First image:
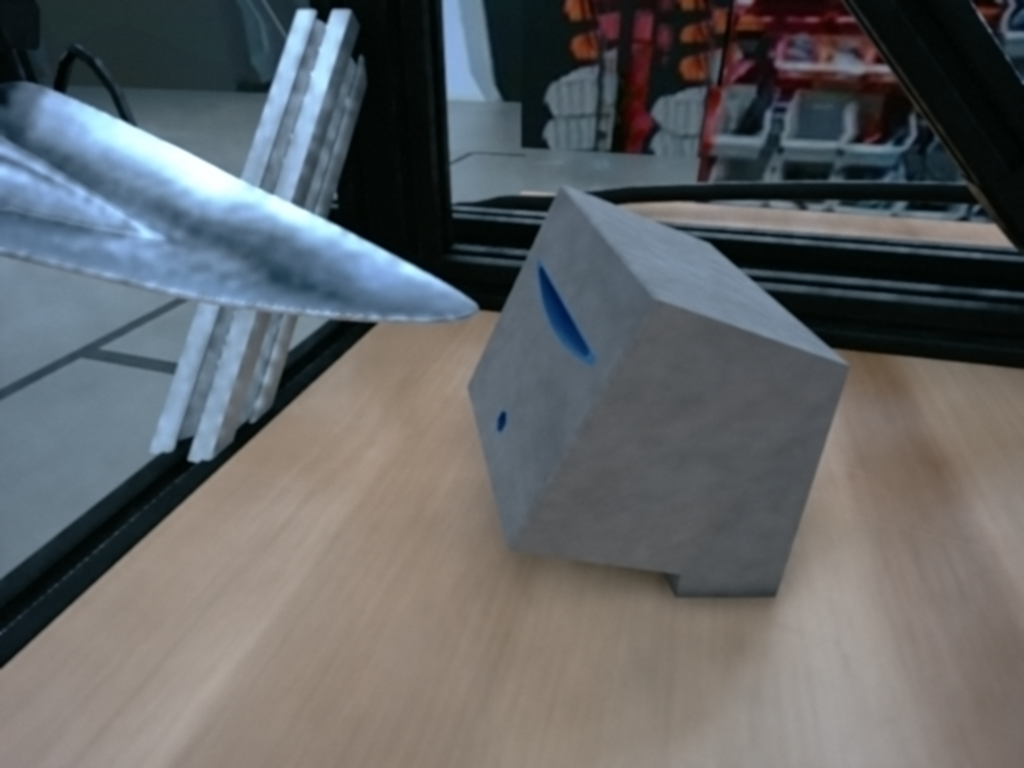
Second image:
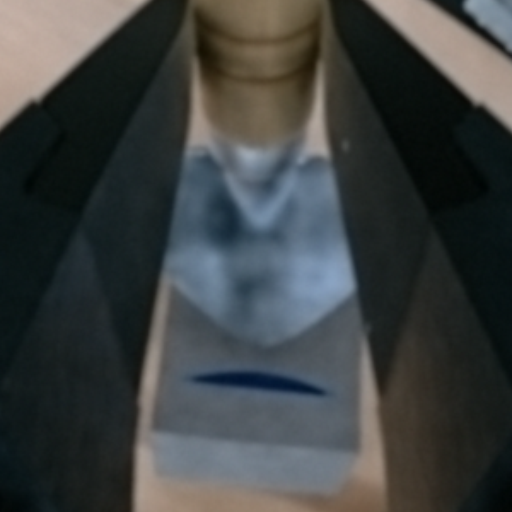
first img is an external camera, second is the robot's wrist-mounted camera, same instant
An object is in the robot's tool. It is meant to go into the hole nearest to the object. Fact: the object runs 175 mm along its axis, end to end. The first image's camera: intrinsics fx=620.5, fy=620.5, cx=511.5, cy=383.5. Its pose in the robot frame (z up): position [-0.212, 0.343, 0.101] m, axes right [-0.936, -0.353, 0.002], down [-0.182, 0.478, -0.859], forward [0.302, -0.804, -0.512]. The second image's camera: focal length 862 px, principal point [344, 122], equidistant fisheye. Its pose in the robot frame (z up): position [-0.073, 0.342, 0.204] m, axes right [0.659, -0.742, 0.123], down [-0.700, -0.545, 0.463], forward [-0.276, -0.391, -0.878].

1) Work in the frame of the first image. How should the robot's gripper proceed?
Swing the object's rear end 2 degrees up in the image and 5 degrees away from the camera, pivoting on its leading end. Move the object 3.1 mm up in the image. Then guide it straight in.
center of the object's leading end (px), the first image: [477, 308]
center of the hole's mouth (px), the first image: [557, 313]
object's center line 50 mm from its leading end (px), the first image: [139, 222]
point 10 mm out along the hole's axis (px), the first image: [506, 298]
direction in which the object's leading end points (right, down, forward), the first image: [0.87, 0.17, 0.46]
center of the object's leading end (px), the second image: [261, 344]
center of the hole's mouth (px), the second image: [259, 381]
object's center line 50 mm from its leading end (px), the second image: [260, 224]
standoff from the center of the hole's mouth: 14.3 mm
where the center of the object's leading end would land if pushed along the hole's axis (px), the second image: [256, 369]
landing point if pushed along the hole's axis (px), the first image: [551, 330]
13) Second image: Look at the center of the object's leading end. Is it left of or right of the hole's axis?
left
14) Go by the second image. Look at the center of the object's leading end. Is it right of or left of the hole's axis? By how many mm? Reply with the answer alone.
left, 1.3 mm
